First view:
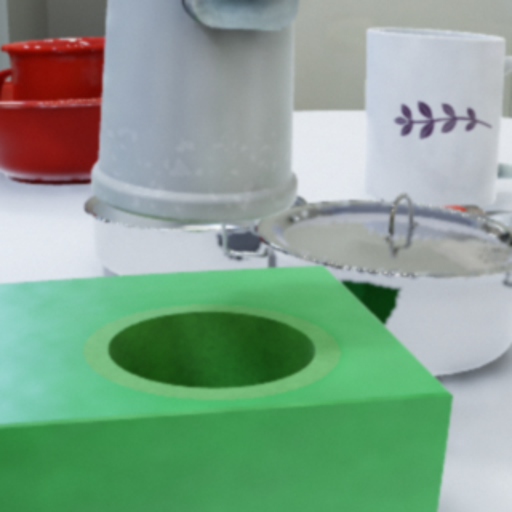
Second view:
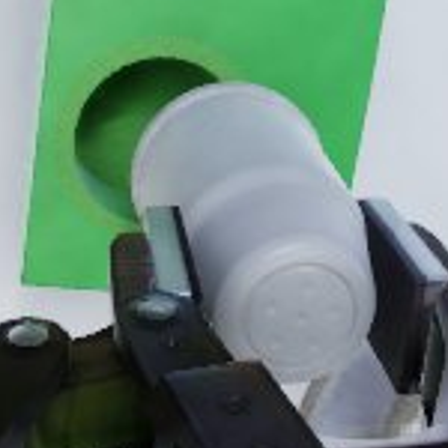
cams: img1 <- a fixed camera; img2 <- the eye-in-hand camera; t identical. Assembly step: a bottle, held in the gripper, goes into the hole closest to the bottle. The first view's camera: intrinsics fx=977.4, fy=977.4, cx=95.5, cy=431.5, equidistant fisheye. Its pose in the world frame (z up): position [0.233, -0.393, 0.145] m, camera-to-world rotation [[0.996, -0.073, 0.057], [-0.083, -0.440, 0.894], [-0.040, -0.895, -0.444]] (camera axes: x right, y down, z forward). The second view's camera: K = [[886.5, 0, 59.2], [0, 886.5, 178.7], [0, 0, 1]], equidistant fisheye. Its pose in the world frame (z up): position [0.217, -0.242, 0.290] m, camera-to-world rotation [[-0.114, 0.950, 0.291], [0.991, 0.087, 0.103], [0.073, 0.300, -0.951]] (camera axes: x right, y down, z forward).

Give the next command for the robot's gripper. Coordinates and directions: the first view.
Tilt the bottle's tail end 3° left and 4° to the far side, pivoting on its leading end. Shift the bottle 4 mm right and 9 mm to the near side. Then push it straight in.
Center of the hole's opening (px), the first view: x=211, y=346
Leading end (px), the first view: x=194, y=192
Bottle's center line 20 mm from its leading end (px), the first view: x=197, y=105
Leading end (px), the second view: x=227, y=175
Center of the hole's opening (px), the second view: x=160, y=143
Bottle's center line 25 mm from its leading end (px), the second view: x=246, y=214
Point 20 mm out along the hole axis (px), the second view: x=174, y=164
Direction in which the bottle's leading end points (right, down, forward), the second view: [0.01, -0.33, 0.95]
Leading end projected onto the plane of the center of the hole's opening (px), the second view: x=196, y=139
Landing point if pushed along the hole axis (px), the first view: x=194, y=331
